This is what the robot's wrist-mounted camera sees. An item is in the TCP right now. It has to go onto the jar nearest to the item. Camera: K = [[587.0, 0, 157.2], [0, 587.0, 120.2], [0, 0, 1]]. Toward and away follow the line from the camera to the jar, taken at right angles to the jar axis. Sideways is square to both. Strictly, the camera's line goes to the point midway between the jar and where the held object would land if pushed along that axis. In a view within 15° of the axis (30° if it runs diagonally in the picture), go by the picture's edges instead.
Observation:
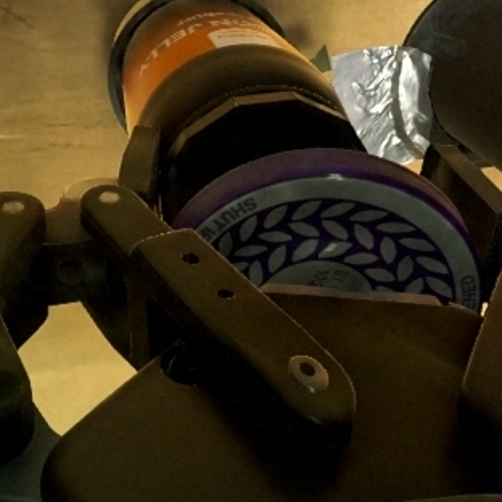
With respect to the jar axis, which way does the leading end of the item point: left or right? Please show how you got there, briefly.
Leading end at (310, 285)
10 mm back along its center line: (318, 318)
If it were straight, that would be at (326, 316)
The difference has a component of 8.1 px left
At about 5.01 px/mm, that's 8.1 / 5.01 = 1.6 mm
Its tail end leans asin(1.6 / 10) = 9° that way, so its leading end points right
Answer: right
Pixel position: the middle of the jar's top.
(270, 203)
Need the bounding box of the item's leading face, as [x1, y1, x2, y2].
[156, 147, 473, 397]
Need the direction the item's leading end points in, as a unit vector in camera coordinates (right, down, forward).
[0.07, -0.41, 0.91]
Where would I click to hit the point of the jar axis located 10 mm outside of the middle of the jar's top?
(280, 223)
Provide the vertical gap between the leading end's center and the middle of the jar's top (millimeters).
35.0 mm
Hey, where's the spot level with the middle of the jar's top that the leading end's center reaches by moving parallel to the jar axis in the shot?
(267, 205)
